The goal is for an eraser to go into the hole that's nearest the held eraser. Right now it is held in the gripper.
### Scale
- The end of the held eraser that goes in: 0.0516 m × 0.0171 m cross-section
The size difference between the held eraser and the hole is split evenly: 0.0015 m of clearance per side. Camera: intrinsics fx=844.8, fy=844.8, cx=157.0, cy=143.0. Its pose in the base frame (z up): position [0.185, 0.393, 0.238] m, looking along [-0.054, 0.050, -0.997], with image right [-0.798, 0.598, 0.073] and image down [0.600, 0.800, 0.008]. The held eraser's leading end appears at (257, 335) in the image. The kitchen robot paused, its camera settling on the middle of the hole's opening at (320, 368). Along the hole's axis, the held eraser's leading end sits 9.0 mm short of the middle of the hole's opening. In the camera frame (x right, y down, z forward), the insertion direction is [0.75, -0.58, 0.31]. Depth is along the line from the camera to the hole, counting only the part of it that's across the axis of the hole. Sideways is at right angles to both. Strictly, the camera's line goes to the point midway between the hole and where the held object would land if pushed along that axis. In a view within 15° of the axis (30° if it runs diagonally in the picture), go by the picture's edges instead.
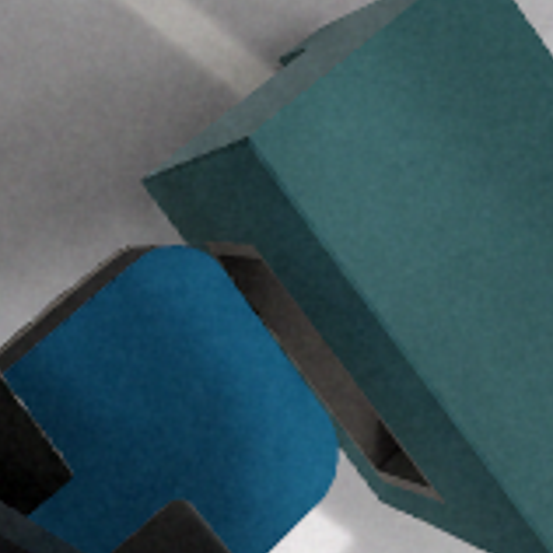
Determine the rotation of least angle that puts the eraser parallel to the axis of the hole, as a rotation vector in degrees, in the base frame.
[0, 1, 1]
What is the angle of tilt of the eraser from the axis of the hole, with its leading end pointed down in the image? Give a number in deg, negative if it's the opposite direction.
0.8
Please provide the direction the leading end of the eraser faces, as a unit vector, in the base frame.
[-0.96, 0.02, -0.28]
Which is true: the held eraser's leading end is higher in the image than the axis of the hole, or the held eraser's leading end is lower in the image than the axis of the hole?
higher
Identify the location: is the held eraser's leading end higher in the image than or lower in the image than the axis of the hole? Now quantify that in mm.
higher, 11.5 mm
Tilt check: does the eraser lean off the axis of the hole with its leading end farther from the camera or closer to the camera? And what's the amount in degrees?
farther, 1.5°
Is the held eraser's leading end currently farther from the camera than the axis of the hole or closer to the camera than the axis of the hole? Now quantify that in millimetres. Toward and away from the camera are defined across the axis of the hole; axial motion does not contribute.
Unclear from this view: probably between 21.0 mm closer and 11.0 mm closer. A closer look or another angle would help.
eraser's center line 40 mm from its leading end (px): (72, 499)
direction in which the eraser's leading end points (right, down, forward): [0.76, -0.56, 0.33]
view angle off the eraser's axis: 73.4°
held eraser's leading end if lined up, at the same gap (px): (286, 400)
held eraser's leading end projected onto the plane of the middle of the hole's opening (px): (294, 302)
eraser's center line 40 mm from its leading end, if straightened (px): (74, 502)
